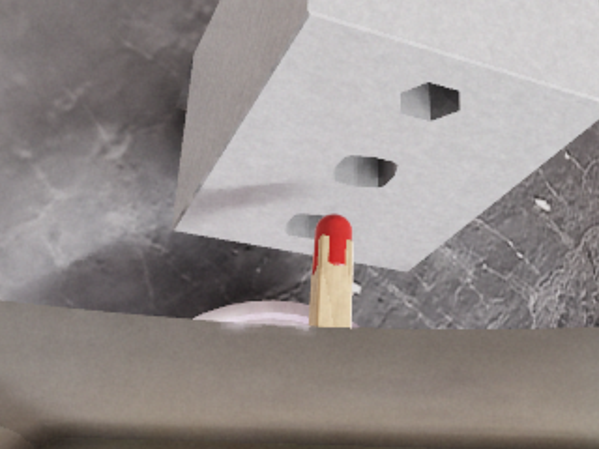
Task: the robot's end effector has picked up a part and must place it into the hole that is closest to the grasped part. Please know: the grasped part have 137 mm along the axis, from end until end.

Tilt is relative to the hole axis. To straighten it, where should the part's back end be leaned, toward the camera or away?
It should be leaned away from the camera.
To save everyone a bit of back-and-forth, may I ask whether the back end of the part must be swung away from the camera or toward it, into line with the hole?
Away
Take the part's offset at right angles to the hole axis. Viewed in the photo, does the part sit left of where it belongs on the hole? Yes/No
Yes
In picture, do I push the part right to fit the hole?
Yes
